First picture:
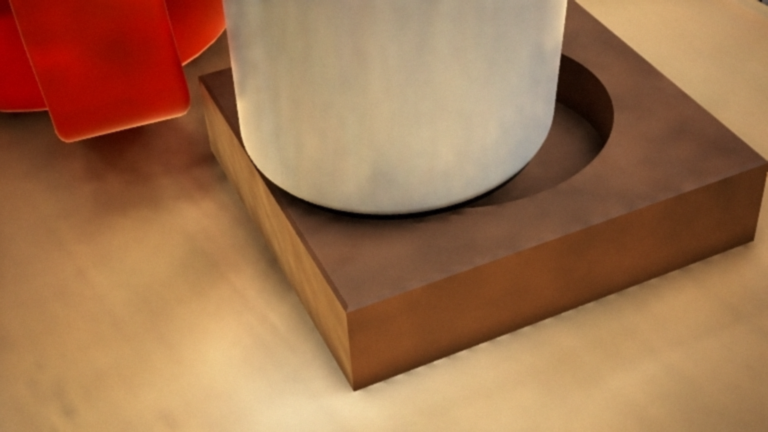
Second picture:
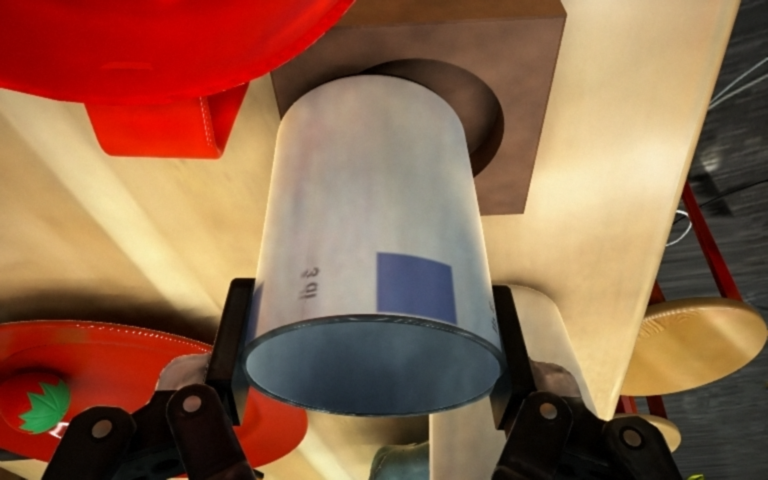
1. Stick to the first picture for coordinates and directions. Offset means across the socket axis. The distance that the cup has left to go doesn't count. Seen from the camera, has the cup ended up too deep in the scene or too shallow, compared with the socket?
Too shallow
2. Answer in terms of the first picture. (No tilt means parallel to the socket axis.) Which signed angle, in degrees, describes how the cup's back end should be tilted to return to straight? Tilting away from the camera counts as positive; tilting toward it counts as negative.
+3.9°
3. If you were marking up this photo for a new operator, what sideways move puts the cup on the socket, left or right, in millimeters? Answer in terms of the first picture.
Right, 14.0 mm
